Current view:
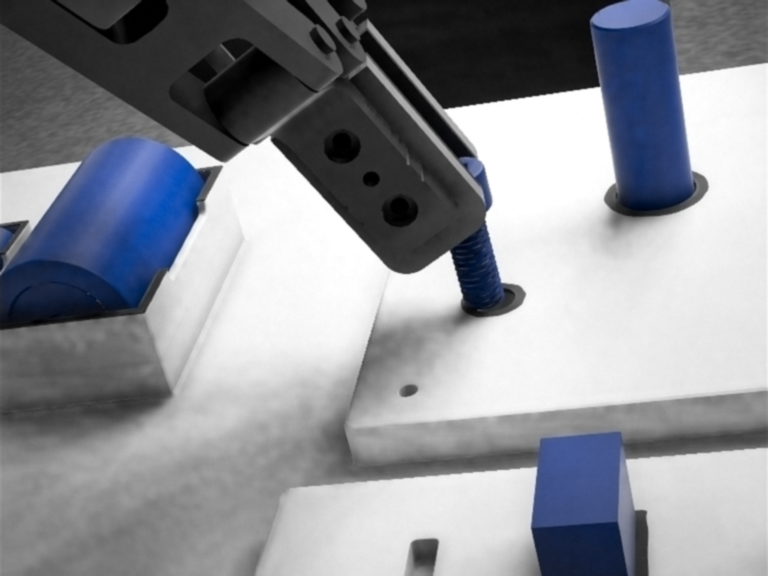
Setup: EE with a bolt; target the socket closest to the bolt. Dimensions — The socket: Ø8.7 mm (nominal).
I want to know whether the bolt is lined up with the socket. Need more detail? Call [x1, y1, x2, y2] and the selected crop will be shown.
[410, 210, 550, 350]
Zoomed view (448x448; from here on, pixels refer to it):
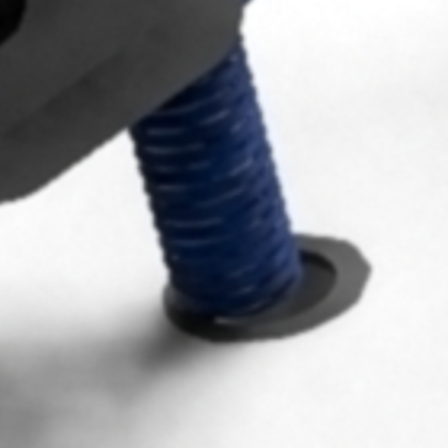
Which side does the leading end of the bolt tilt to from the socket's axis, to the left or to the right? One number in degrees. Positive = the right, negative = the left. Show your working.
Leading end at (239, 287)
10 mm back along its center line: (201, 148)
If it were straight, that would be at (208, 147)
The difference has a component of 6.5 px to the left
At about 16.6 px/mm, that's 6.5 / 16.6 = 0.4 mm
Its tail end leans asin(0.4 / 10) = 2° that way, so its leading end points to the right
Answer: 2
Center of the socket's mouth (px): (266, 286)
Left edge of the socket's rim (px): (195, 302)
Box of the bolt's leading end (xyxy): [174, 252, 304, 323]
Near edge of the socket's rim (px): (274, 322)
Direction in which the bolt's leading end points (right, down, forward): [0.26, 0.85, 0.46]
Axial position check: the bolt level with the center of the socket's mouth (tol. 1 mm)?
Yes
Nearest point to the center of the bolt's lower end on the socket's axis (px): (265, 280)
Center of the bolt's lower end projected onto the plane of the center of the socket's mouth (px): (240, 294)
